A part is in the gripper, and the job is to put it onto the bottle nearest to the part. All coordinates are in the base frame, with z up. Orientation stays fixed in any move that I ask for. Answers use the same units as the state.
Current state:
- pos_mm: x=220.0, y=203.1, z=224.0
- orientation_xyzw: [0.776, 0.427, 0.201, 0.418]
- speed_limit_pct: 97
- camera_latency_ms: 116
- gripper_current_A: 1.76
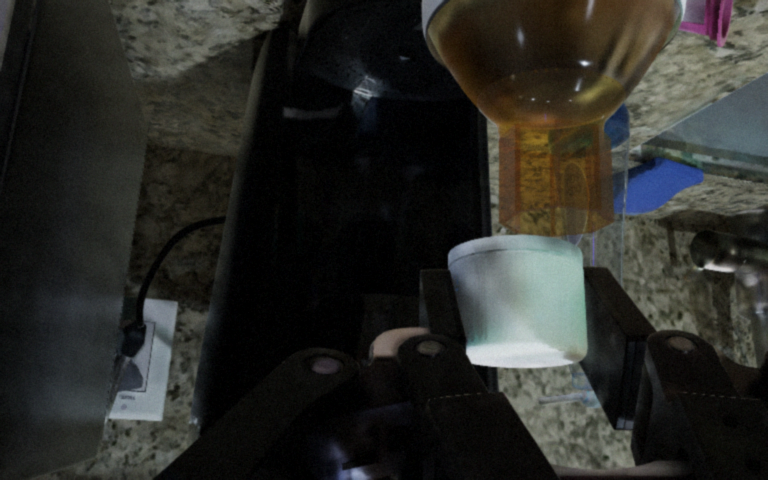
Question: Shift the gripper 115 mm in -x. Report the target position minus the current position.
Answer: x=-115.0, y=0.0, z=0.0
